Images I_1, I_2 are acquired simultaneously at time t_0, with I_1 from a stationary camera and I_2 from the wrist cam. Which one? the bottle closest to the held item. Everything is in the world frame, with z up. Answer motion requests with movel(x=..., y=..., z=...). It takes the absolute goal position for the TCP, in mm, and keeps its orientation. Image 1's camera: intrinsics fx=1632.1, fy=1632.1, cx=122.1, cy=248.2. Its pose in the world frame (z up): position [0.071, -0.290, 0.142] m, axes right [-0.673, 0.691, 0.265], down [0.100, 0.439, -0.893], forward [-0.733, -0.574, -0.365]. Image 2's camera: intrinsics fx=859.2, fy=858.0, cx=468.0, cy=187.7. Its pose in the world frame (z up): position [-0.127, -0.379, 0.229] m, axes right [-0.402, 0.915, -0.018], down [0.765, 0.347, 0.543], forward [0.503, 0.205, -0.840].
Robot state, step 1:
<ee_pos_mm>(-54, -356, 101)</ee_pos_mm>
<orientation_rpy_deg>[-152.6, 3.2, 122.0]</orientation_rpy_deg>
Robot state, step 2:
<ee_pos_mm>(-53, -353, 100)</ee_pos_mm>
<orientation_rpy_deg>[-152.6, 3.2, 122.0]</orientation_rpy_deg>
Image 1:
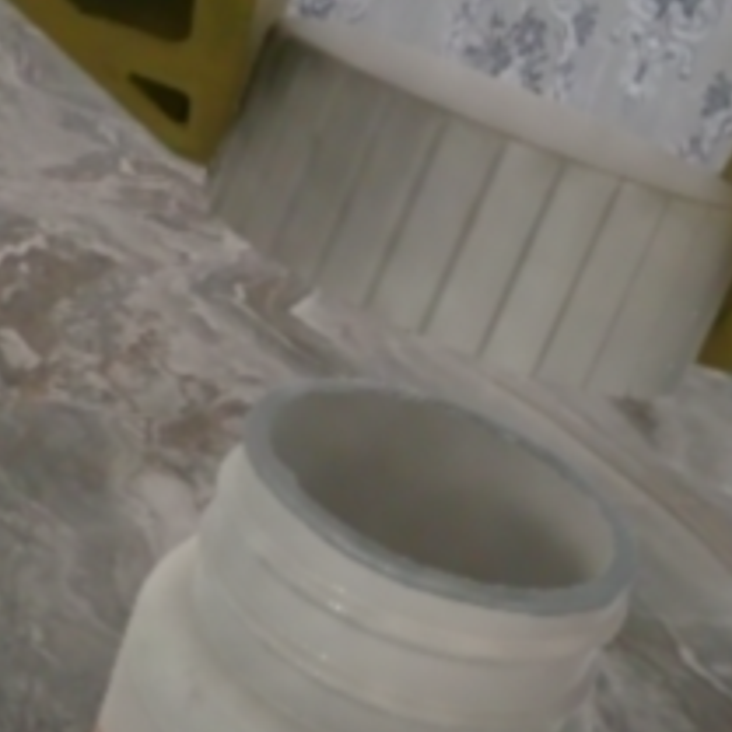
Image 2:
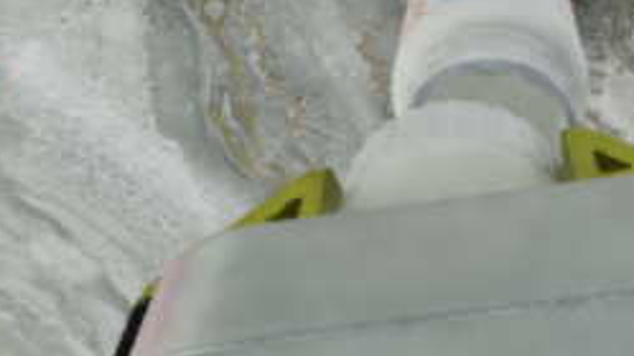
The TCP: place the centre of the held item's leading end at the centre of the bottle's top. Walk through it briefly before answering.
Now at (-53, -353, 100)
Move by (-6, 4, -18)
x: -53 - 6 = -59
y: -353 + 4 = -349
z: 100 - 18 = 82
Answer: movel(x=-59, y=-349, z=82)
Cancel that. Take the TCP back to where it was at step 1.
movel(x=-54, y=-356, z=101)
